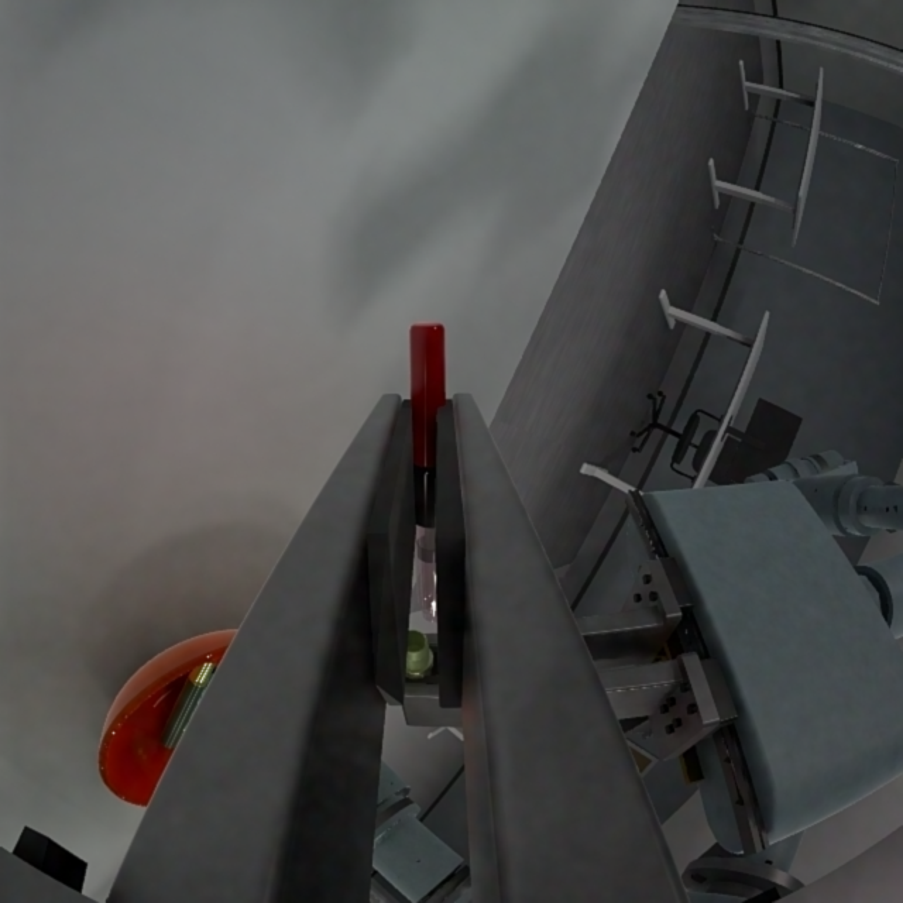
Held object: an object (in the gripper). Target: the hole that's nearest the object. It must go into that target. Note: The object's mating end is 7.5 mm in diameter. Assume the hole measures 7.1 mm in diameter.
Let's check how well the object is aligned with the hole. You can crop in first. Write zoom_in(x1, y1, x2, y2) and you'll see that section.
zoom_in(340, 490, 520, 670)
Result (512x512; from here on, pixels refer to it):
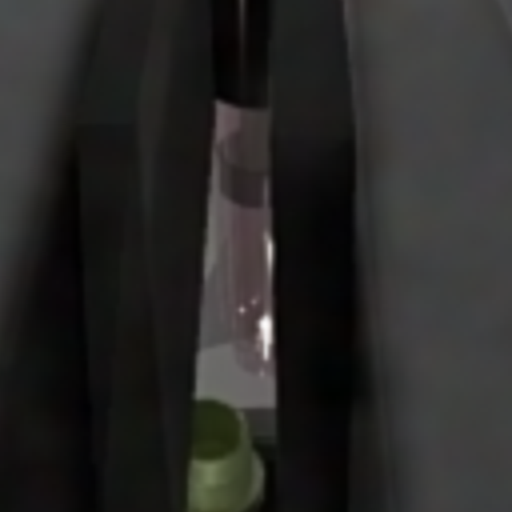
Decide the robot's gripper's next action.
Swing the object's rear end 11.7° towards the camera, pivoting on its leading end. Shift the object 6.0 mm left and 1.9 mm away from the camera. Then push it straight in.
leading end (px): [264, 353]
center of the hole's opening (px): [205, 429]
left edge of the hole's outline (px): [169, 431]
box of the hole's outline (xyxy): [170, 399, 241, 460]
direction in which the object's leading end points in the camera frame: [0.00, 0.90, 0.43]
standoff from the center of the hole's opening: 16.7 mm
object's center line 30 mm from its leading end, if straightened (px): [257, 129]
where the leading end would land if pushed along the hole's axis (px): [267, 442]
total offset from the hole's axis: 6.3 mm
